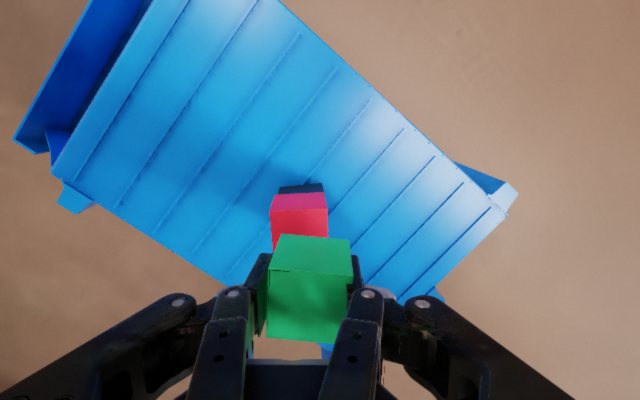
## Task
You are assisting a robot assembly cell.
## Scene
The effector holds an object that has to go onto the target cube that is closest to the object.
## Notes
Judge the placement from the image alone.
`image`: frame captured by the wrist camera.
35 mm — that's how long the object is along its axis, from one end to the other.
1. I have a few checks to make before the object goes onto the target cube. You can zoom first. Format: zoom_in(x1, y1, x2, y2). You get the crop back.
zoom_in(230, 170, 390, 330)
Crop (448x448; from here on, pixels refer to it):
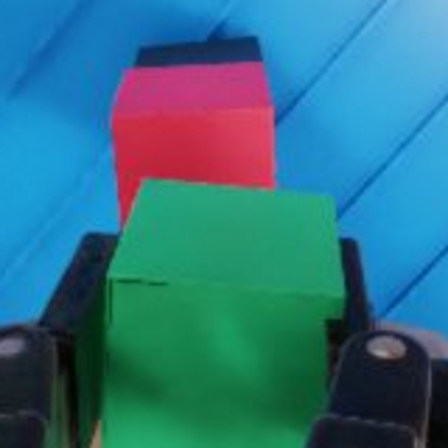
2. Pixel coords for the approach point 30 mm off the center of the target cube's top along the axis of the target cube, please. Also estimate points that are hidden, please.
(195, 251)
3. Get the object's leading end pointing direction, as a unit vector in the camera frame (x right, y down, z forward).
[0.04, -0.30, 0.95]
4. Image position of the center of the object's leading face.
(231, 270)
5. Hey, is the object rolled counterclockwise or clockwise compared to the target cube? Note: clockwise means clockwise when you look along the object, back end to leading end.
clockwise
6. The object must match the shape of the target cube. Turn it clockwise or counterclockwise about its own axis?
counterclockwise
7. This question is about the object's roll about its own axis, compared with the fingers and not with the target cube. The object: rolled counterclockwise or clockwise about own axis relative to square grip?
clockwise
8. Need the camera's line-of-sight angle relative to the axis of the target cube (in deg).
24°
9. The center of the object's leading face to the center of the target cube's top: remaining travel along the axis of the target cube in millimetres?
31 mm
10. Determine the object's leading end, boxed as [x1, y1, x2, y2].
[135, 176, 333, 357]
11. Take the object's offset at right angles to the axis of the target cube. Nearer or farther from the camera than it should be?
farther
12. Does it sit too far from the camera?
Yes.
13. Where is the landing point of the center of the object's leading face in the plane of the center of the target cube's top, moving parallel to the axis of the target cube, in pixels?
(227, 201)
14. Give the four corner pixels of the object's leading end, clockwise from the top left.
(143, 176), (333, 194), (313, 357), (135, 341)
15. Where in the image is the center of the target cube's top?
(196, 185)
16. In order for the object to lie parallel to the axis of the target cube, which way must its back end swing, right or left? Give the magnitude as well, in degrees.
right, 5°
